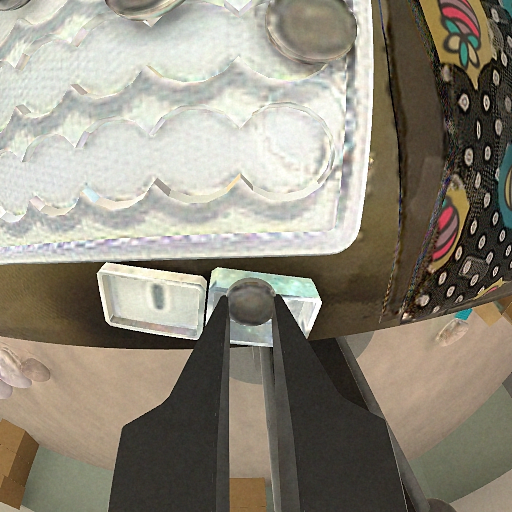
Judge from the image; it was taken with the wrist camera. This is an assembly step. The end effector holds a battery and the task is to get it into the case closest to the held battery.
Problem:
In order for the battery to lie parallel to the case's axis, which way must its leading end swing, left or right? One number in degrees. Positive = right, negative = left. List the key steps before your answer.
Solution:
Leading end at [250, 298]
10 mm back along its center line: [251, 324]
If it were straight, that would be at [253, 329]
The difference has a component of 0.8 px left
At about 5.17 px/mm, that's 0.8 / 5.17 = 0.2 mm
Its rear end leans asin(0.2 / 10) = 1° that way, so its leading end points right
So: -1

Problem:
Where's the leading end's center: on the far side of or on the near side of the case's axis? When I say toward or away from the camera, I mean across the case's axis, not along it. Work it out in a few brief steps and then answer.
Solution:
Leading end at [250, 298], case at [261, 321]
Gap along the axis ≈ 1.2 mm
Pushed straight in, it lands at [250, 295]
Its miss has a component of 27.0 px to the near side
Scale that way ≈ 3.2 px/mm
Offset = 27.0 / 3.2 = 8.4 mm
So: near side

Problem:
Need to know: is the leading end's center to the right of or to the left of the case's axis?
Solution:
left

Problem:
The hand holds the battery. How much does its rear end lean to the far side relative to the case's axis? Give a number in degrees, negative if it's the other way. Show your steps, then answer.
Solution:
If it were straight, the battery would be seen about 38° from end-on
It's seen about 31° from end-on
Its rear end leans 38 - 31 = 7° to the near side, so its leading end points to the far side
So: -7
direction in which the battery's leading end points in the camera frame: [-0.03, -0.37, 0.93]
